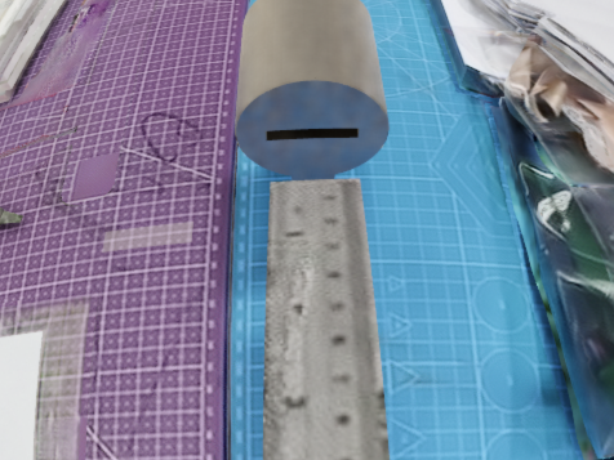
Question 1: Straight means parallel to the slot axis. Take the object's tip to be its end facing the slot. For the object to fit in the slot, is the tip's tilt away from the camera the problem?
Yes

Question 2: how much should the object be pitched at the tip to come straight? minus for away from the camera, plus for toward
+13.2°

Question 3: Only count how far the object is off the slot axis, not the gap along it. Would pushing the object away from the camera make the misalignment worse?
No
